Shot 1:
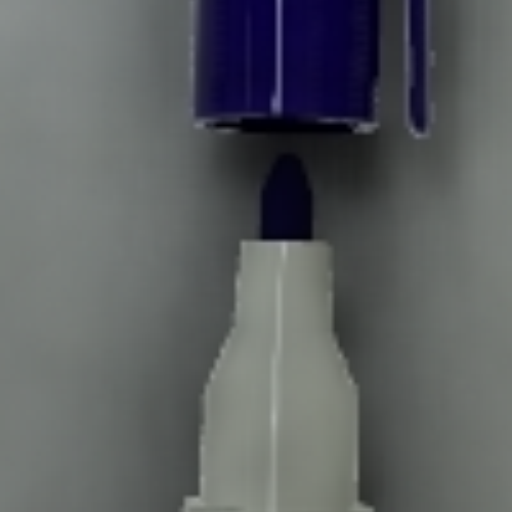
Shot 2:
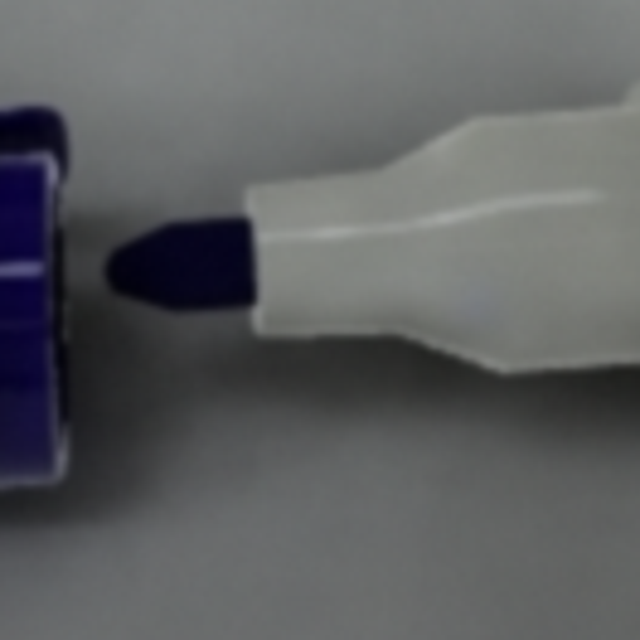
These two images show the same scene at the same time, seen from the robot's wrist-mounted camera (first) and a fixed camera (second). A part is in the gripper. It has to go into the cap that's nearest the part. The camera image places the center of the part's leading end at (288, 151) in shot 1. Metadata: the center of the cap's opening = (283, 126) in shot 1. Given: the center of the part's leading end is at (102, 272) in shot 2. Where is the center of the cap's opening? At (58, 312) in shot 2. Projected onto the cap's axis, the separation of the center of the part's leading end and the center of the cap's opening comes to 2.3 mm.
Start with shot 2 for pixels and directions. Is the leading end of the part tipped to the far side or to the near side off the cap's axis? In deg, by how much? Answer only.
far side, 0.8°

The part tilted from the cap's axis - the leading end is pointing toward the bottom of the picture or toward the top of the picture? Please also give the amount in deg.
down, 0.4°

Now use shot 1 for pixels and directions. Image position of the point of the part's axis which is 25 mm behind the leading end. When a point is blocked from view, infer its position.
(278, 460)

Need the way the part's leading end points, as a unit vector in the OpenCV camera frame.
[0.04, -0.99, 0.12]

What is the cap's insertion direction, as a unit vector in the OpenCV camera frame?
[0.03, -0.99, 0.11]

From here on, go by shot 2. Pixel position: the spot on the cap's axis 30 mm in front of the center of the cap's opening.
(638, 270)

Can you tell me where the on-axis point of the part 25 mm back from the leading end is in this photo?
(592, 234)

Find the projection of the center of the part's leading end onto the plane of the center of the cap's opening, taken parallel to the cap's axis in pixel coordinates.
(56, 275)

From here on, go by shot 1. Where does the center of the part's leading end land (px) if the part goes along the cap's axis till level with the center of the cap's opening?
(288, 123)
